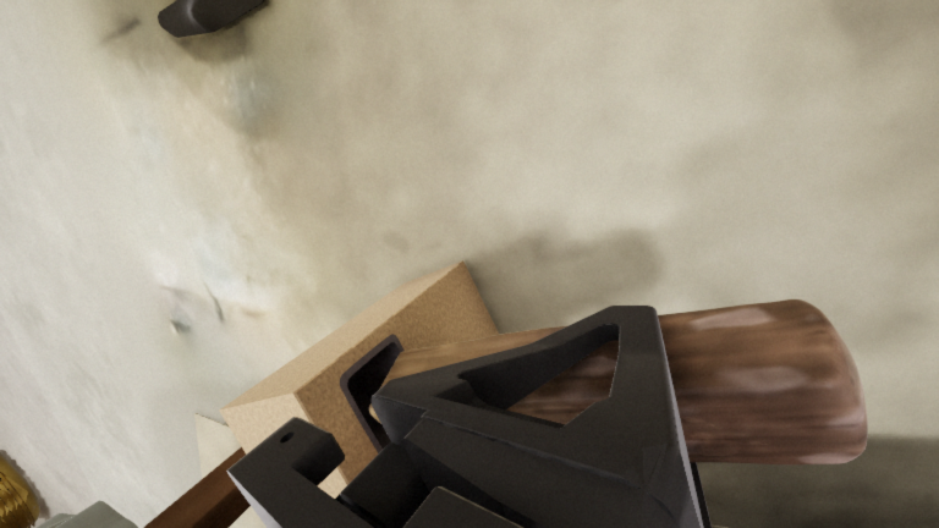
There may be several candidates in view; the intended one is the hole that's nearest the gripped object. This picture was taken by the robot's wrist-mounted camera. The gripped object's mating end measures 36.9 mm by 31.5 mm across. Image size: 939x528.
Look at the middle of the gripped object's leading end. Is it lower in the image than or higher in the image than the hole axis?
Lower
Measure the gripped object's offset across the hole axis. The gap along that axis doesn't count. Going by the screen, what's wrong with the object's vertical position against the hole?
It's low
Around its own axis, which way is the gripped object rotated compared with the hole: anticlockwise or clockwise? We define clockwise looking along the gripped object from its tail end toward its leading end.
Anticlockwise
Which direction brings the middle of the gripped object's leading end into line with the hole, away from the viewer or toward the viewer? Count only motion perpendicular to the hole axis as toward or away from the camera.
Toward
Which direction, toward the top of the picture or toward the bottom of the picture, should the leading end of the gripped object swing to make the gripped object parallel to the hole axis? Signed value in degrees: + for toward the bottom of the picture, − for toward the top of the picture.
+4
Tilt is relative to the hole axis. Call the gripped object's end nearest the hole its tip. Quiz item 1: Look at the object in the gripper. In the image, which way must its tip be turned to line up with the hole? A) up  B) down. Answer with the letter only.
B
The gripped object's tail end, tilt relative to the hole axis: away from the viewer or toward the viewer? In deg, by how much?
1 deg away
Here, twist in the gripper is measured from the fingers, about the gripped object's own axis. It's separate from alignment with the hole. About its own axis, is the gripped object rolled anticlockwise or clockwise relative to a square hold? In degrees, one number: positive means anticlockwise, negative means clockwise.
+13
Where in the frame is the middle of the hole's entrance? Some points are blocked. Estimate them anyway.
(392, 397)
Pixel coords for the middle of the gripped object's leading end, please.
(407, 404)
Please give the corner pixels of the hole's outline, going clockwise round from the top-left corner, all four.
(344, 382), (393, 339), (431, 409), (390, 463)
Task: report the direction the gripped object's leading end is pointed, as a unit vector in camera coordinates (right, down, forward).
[-0.82, 0.23, 0.52]
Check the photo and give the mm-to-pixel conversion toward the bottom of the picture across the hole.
2.4
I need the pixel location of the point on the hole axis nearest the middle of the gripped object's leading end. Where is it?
(402, 395)
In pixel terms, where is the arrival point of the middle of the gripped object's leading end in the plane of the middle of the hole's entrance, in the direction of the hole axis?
(396, 405)
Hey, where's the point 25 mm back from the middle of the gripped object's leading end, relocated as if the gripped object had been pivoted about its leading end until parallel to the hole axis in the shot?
(452, 396)
